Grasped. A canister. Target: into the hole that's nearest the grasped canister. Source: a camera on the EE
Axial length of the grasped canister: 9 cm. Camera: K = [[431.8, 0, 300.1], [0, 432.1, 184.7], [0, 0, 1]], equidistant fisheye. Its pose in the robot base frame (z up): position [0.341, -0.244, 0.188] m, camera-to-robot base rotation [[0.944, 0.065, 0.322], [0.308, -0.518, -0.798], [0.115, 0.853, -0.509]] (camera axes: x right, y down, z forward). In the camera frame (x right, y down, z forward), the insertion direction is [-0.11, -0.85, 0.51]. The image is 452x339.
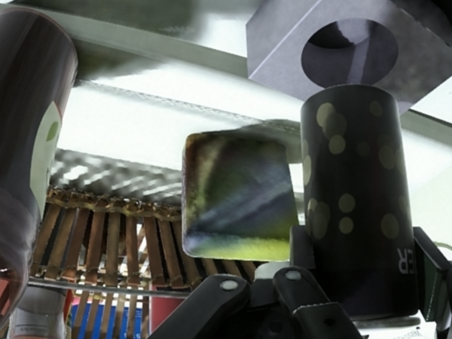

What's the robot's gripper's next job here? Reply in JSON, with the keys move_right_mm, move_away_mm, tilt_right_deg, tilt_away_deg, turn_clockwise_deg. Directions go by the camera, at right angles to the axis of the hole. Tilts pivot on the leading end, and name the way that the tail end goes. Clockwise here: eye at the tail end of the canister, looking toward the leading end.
{"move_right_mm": 6.4, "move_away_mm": 0.2, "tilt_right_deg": 6, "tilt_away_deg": -14, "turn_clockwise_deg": 0}

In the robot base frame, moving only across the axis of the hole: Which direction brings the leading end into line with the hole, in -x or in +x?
+x

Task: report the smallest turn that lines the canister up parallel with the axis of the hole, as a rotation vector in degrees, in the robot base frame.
[-15, -2, 0]

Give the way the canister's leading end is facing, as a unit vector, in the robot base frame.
[-0.03, 0.26, -0.97]

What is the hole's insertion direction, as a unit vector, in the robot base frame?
[0.00, 0.00, -1.00]

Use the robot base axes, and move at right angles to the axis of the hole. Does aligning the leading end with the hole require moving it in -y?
no
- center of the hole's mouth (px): (350, 57)
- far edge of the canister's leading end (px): (354, 123)
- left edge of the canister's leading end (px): (301, 112)
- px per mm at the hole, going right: 2.2
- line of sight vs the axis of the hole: 44 degrees
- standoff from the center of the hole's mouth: 27.7 mm
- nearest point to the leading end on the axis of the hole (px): (362, 102)
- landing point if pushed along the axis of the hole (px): (336, 60)
